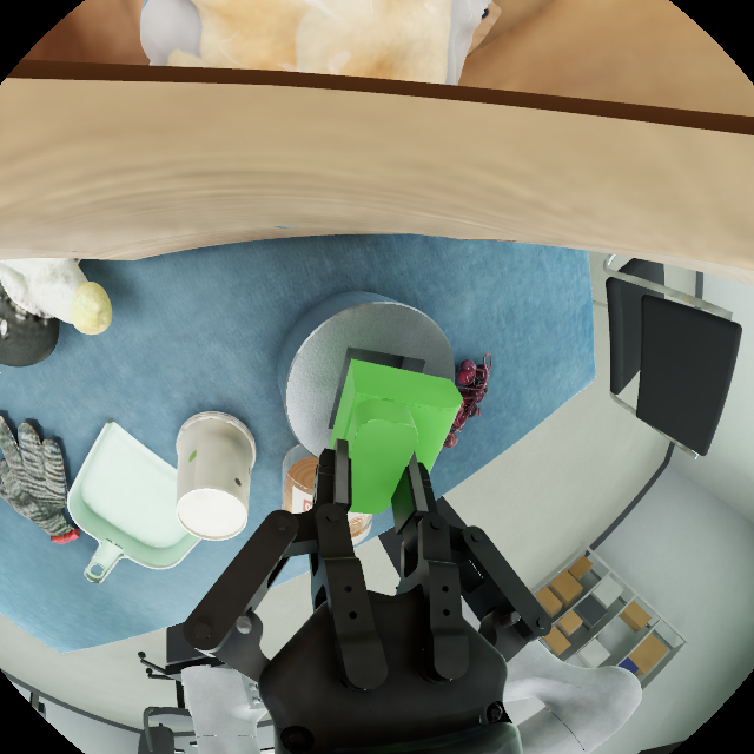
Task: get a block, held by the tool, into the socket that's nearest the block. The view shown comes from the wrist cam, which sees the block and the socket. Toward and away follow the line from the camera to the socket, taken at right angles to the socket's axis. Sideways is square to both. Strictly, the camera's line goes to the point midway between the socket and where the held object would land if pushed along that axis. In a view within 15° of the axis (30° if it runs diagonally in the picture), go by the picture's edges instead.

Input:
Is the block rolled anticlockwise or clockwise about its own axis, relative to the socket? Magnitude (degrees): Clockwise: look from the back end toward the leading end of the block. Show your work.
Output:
Across its leading end, its midline runs from x=339, y=405 to x=433, y=421
Matched to the socket, that would run from x=339, y=404 to x=433, y=422
So it's rolled about 1° anticlockwise
=> 1° anticlockwise

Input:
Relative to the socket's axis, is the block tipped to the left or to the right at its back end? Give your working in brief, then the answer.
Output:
Leading end at x=388, y=414
30 mm back along its center line: x=396, y=444
If it were straight, that would be at x=410, y=439
The difference has a component of 13.2 px to the left
At about 1.88 px/mm, that's 13.2 / 1.88 = 7.0 mm
Its back end leans asin(7.0 / 30) = 13° that way, so its leading end points to the right
=> left

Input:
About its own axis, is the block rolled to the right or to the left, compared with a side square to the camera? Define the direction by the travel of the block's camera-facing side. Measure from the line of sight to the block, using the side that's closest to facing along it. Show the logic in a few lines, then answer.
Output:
Across its leading end, its midline runs from x=339, y=405 to x=433, y=421
Square to the camera, that would run from x=340, y=427 to x=436, y=400
So it's rolled about 30° to the right
=> right

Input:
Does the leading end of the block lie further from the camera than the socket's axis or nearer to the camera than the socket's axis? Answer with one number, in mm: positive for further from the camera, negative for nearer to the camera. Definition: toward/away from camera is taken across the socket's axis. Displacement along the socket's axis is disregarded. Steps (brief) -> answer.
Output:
Leading end at x=388, y=414, socket at x=377, y=394
Gap along the axis ≈ 41.0 mm
Pushed straight in, it lands at x=366, y=387
Its miss has a component of 12.3 px nearer to the camera
Scale that way ≈ 1.18 px/mm
Offset = 12.3 / 1.18 = 10.4 mm
=> -10.4

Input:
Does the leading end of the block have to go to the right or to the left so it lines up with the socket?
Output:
right
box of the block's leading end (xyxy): [328, 358, 451, 458]
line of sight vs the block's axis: 34°
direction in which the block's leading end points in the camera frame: [-0.12, -0.44, 0.89]
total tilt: 15°
